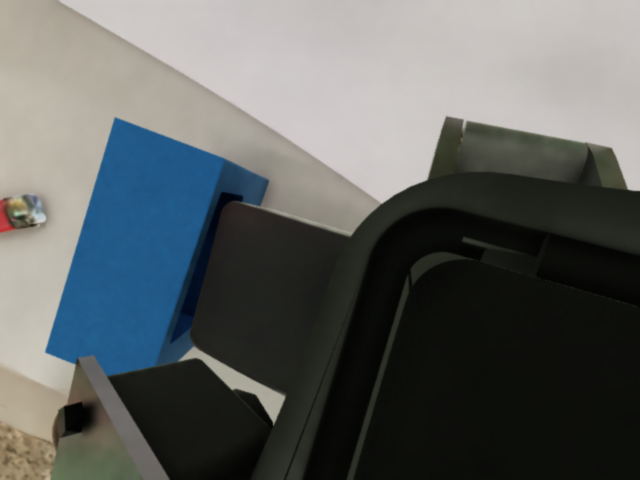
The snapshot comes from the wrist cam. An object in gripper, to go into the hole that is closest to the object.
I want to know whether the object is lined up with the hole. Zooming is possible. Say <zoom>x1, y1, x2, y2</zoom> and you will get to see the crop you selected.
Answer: <zoom>60, 100, 380, 420</zoom>
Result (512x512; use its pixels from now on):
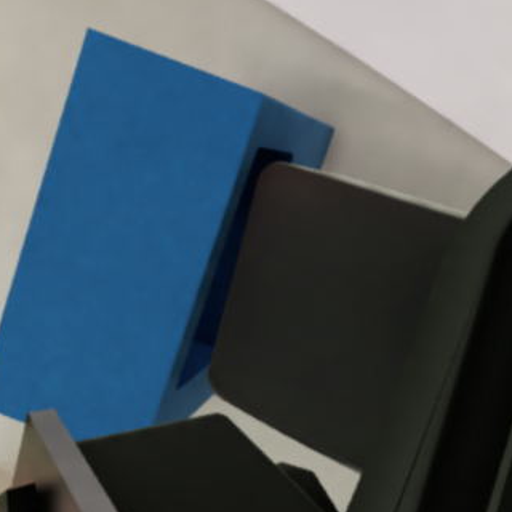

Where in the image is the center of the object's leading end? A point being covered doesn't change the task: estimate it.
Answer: [264, 271]

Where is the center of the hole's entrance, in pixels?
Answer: [239, 262]

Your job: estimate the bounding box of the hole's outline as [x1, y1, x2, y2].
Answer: [174, 146, 294, 392]

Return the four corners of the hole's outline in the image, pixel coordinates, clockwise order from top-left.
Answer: [257, 146], [294, 153], [225, 352], [174, 392]

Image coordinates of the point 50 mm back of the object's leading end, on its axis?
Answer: [400, 327]

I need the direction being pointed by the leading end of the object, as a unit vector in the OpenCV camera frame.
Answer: [-0.89, -0.29, 0.34]

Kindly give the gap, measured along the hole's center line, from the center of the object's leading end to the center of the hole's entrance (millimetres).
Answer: 8.5 mm

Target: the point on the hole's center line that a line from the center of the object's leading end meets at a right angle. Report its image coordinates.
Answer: [264, 272]

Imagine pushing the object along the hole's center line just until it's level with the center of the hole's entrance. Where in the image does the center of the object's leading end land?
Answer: [239, 262]

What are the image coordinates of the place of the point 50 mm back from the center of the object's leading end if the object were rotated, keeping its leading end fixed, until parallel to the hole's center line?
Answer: [408, 327]

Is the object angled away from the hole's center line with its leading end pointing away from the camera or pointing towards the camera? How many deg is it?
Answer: Away, 19 deg

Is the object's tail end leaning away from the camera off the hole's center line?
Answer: No

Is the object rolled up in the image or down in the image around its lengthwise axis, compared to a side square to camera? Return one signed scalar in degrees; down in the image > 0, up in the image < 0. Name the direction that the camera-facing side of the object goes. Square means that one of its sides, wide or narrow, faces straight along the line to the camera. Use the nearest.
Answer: 18

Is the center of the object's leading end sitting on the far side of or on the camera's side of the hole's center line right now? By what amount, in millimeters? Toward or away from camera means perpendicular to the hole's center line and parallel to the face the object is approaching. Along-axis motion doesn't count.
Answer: Camera's side, 0.2 mm
